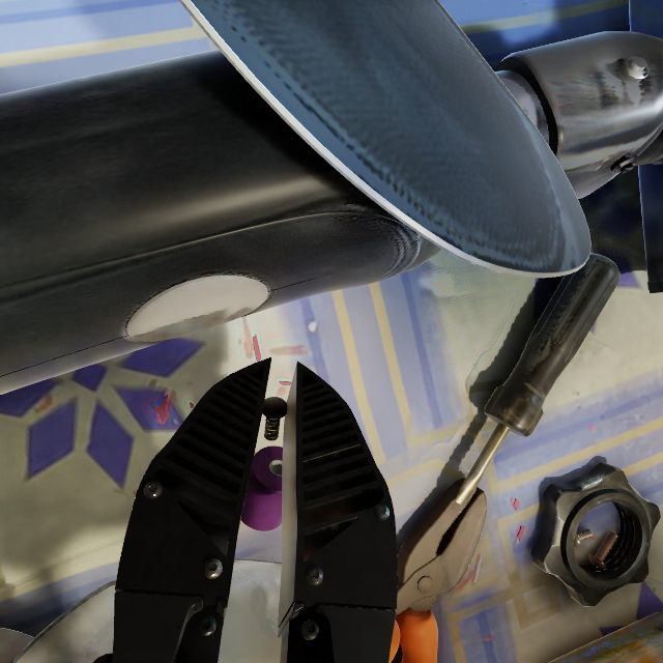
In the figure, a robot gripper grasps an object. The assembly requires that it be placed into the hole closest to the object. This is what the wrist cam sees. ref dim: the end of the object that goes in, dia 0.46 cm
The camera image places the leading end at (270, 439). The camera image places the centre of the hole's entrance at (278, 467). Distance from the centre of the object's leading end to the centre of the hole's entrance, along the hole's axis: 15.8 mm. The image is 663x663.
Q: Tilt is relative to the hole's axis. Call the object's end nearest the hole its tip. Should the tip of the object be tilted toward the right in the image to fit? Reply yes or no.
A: no
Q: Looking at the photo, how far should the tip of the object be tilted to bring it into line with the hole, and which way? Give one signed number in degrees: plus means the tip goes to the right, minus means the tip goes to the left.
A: -11°
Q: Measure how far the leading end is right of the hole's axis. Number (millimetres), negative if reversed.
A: -6
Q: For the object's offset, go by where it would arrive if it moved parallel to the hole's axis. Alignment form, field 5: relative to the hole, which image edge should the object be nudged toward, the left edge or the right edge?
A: Right edge
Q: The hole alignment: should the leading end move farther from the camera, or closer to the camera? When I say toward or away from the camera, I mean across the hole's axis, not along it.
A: Farther
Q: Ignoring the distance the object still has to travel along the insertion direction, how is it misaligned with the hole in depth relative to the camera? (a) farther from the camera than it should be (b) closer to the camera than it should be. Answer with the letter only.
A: b
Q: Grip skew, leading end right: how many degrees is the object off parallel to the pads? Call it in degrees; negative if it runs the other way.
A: 4
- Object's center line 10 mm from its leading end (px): (273, 417)
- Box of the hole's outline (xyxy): [270, 460, 287, 475]
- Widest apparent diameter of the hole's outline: 18 px
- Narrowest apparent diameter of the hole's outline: 14 px
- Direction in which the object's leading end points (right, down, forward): [-0.14, 0.81, 0.57]
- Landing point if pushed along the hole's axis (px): (257, 470)
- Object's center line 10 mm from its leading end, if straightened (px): (279, 418)
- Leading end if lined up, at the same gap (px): (292, 437)
